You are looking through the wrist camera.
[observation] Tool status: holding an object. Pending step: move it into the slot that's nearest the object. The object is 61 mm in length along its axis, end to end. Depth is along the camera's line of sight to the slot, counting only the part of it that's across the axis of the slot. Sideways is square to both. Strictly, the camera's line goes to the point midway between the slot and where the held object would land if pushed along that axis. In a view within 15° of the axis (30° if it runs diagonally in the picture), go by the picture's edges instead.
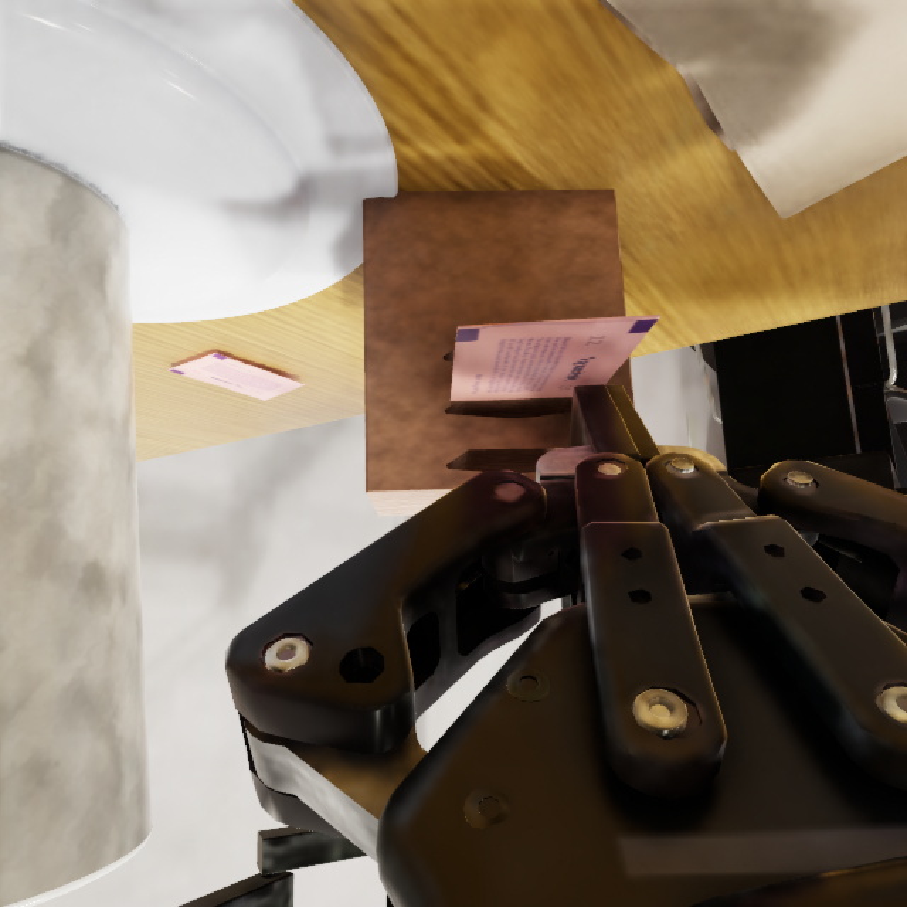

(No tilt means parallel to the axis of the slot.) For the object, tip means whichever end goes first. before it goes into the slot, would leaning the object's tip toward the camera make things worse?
no
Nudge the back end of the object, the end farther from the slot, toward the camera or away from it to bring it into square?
Away from it
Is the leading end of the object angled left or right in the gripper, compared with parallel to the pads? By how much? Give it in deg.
left, 1°
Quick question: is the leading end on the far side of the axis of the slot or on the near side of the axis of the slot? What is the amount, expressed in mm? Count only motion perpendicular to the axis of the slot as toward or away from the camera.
0 mm
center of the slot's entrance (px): [521, 406]
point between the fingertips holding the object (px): [593, 420]
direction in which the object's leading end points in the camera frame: [0.00, 0.13, 0.99]
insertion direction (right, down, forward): [-0.03, 0.20, 0.98]
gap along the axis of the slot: 7 mm
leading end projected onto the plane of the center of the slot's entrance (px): [519, 406]
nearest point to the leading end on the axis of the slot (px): [525, 398]
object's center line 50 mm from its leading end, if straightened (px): [560, 318]
